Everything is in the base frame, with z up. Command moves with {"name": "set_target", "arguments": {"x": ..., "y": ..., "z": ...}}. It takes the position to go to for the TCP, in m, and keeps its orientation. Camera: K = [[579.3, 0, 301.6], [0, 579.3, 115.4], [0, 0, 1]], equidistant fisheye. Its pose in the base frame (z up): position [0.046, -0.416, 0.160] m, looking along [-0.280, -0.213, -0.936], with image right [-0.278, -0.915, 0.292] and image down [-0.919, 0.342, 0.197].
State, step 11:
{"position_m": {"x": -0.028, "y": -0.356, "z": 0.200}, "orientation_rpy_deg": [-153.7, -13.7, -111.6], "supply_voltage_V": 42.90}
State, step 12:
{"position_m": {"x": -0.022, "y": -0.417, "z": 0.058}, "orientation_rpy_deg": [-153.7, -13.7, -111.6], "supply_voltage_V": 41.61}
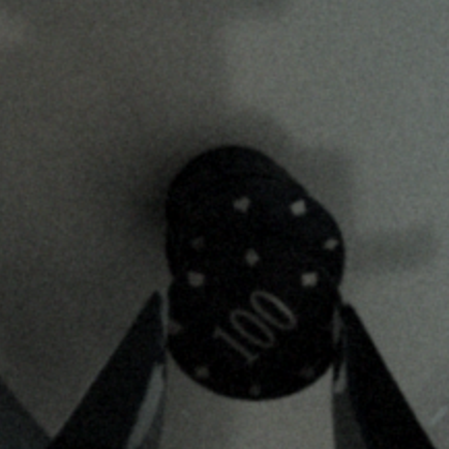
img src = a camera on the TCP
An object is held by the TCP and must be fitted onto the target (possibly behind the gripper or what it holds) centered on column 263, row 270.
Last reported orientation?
[-153.7, -13.7, -111.6]
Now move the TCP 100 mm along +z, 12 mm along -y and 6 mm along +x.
{"name": "set_target", "arguments": {"x": -0.016, "y": -0.429, "z": 0.158}}
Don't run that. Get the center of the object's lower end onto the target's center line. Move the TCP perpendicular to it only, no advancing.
{"name": "set_target", "arguments": {"x": -0.016, "y": -0.423, "z": 0.058}}
